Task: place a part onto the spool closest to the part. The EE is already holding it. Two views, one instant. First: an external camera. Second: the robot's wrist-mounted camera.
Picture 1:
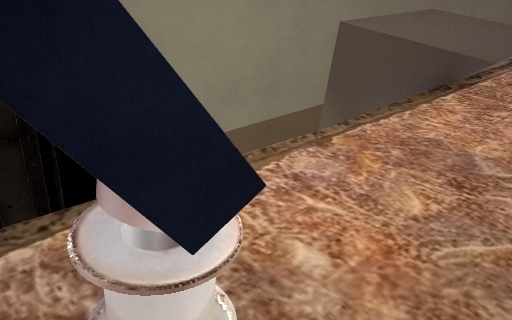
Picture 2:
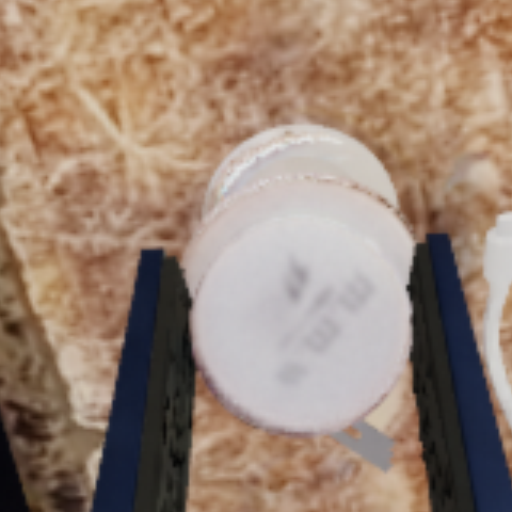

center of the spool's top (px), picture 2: [304, 296]

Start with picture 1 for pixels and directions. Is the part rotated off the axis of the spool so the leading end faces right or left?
left
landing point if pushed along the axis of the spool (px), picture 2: [301, 285]
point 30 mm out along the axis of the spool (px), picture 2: [309, 385]
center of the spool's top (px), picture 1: [158, 228]
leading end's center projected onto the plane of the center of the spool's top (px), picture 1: [165, 224]
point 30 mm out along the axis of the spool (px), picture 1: [154, 140]

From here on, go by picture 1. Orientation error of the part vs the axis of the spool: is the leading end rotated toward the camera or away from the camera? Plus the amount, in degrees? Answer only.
toward, 5 deg

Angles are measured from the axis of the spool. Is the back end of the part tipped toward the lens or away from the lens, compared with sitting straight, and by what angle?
Away from the lens, 5°
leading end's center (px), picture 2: [302, 310]
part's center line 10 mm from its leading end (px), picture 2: [301, 329]
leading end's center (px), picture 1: [164, 197]
